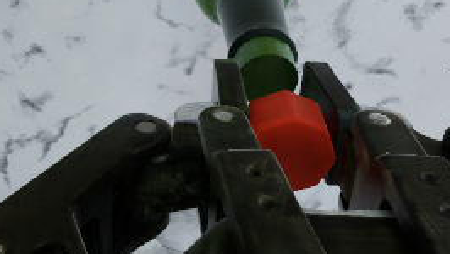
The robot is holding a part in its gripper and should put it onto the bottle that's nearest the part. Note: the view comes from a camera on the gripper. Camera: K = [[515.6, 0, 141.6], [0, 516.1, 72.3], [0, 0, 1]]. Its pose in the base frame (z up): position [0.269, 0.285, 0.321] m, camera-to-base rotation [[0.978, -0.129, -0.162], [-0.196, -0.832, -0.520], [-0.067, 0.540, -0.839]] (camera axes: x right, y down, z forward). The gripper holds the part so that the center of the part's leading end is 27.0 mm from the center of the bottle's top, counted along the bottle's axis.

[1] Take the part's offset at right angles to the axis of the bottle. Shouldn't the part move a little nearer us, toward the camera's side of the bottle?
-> No

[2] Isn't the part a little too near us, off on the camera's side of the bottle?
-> Yes

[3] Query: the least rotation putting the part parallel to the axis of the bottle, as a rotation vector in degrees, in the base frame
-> [6, -1, 0]

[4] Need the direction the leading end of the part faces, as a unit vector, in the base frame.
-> [-0.02, -0.10, -0.99]

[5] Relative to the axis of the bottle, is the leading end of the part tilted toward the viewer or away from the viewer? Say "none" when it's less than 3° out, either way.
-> away

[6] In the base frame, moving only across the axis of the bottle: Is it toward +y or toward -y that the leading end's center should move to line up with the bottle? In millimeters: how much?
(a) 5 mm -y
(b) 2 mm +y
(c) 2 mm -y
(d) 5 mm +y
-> c

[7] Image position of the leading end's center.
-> [279, 128]

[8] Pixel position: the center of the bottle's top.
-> [267, 81]

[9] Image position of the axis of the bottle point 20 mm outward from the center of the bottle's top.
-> [276, 118]

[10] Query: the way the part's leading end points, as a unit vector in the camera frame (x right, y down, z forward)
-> [0.07, -0.45, 0.89]

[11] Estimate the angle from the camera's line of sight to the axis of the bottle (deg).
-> 35°

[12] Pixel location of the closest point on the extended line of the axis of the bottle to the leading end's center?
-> [280, 134]

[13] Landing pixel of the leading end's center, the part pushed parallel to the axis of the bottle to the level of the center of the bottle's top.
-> [266, 75]

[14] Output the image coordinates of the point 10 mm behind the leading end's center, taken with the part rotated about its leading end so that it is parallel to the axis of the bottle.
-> [285, 152]
